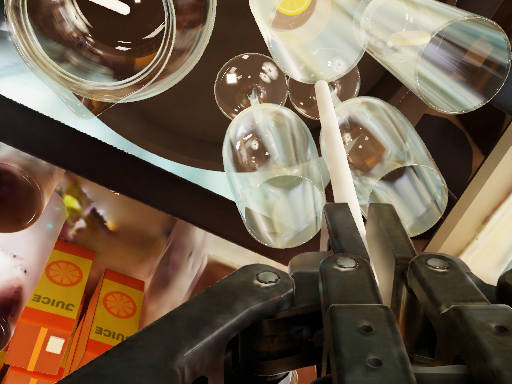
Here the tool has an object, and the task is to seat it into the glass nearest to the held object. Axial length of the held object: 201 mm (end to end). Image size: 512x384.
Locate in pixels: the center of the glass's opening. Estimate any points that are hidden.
(318, 33)
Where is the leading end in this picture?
(321, 86)
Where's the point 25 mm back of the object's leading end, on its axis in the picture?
(323, 99)
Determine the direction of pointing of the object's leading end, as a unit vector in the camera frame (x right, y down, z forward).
[0.05, -0.44, 0.90]
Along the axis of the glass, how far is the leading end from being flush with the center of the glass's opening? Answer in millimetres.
3 mm
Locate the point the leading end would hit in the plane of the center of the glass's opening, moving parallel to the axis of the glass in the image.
(320, 85)
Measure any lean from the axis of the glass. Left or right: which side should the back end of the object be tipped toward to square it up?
Right
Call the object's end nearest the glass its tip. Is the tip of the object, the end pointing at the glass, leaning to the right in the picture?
Yes
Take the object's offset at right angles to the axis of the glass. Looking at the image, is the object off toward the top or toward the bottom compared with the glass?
It's off toward the bottom of the image.
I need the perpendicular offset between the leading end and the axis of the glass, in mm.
31
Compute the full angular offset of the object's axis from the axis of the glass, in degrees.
8.3
